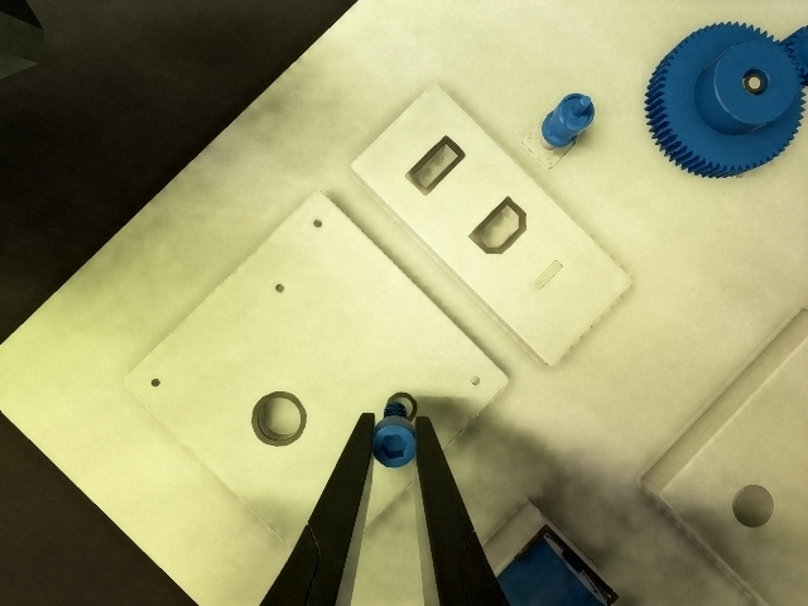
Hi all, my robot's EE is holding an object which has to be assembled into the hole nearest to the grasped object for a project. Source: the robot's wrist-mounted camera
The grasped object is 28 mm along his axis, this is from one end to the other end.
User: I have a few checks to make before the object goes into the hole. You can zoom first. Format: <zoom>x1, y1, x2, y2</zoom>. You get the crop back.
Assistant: <zoom>330, 360, 460, 490</zoom>
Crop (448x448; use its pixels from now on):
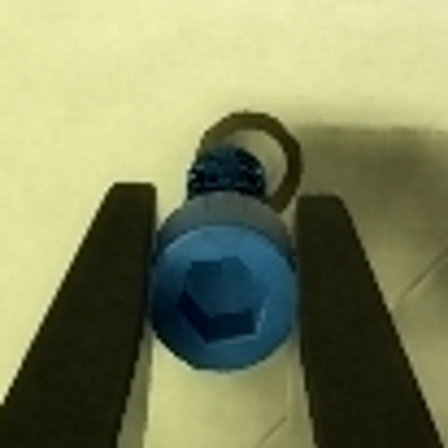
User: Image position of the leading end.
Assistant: [227, 182]
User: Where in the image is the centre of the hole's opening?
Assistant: [248, 166]
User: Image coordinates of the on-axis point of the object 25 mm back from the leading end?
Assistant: [223, 283]
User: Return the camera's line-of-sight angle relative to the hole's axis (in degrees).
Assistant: 14 deg
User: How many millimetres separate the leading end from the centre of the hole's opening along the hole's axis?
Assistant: Can't tell exactly when looking along the axis: probably 3 to 20 mm. A side view would settle it.
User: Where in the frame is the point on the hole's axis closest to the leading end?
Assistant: [252, 209]
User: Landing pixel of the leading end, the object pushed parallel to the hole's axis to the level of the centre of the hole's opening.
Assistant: [225, 142]
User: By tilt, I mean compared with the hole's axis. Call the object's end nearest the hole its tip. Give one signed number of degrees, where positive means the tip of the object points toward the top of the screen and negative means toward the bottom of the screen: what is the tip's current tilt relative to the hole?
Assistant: 5
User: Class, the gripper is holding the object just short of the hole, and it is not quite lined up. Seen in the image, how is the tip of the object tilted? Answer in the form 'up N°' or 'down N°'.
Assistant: up 5°
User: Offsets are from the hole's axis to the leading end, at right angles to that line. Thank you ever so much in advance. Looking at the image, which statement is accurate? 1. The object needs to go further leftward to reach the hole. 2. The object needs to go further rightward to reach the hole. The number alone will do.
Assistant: 2
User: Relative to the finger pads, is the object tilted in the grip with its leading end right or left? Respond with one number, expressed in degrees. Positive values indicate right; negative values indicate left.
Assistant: 0
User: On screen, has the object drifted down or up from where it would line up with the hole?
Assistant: Up
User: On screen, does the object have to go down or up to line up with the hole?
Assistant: Down
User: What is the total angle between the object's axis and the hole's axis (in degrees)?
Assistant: 5 deg
